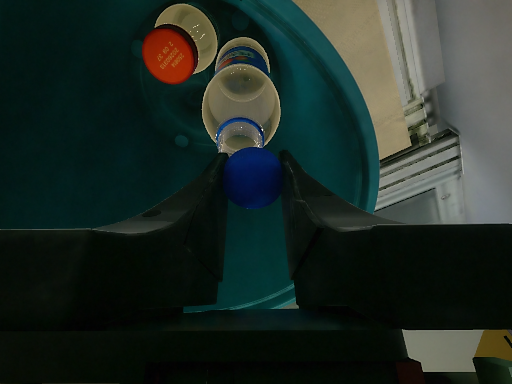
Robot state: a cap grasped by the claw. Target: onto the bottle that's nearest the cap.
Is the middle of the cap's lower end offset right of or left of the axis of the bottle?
right
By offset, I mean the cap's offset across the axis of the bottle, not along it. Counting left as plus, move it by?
7 mm
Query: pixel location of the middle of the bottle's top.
[239, 151]
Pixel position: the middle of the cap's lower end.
[252, 173]
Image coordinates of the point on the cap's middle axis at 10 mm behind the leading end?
[253, 183]
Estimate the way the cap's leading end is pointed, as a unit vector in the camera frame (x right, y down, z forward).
[-0.02, -0.57, 0.82]
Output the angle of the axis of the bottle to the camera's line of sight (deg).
30
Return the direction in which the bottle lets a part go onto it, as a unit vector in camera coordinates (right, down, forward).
[-0.03, -0.62, 0.78]
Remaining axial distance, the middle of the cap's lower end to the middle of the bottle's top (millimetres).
23 mm
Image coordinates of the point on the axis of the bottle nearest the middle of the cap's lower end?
[239, 173]
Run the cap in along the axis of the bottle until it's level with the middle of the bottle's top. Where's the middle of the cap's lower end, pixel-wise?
[252, 151]
